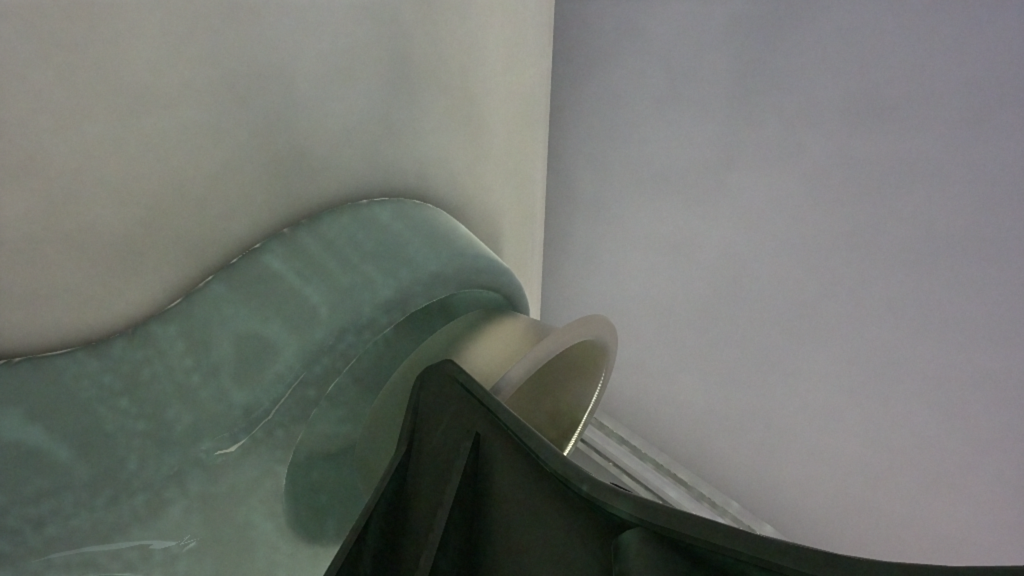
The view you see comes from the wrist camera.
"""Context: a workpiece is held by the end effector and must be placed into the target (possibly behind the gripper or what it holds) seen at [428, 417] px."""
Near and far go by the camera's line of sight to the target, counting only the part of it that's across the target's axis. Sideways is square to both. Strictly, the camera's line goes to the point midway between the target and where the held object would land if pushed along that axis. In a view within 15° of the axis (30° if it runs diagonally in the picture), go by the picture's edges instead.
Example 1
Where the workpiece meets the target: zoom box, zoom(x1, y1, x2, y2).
zoom(90, 6, 660, 576)
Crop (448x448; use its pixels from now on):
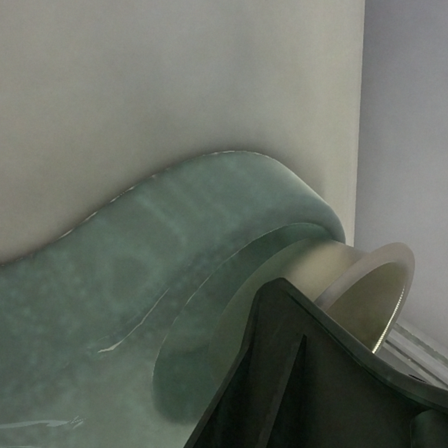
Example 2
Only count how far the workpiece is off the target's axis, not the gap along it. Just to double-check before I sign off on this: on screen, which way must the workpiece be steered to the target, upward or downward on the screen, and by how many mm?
Downward, 11.4 mm
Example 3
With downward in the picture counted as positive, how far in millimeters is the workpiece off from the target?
-11.4 mm
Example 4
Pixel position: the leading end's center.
[281, 309]
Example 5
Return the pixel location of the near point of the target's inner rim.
[207, 278]
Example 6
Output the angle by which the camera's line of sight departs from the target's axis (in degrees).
61°
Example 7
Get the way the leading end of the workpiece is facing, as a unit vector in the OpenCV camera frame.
[-0.74, -0.47, 0.49]
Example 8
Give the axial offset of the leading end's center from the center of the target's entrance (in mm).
2.3 mm
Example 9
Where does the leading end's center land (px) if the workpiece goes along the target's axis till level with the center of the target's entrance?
[279, 306]
